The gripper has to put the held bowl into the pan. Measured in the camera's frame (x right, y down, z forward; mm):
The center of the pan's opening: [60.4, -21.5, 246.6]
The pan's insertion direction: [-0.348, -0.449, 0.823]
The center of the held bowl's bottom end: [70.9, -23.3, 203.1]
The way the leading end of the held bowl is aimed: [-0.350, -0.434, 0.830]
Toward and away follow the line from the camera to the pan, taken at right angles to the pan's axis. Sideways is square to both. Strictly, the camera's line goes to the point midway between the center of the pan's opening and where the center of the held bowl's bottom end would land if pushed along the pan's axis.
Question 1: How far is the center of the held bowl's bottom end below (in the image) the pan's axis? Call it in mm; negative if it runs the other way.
-17.0
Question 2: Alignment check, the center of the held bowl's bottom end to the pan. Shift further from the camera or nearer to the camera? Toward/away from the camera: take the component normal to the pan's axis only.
Further
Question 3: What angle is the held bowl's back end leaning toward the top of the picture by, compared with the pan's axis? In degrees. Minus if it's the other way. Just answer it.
1
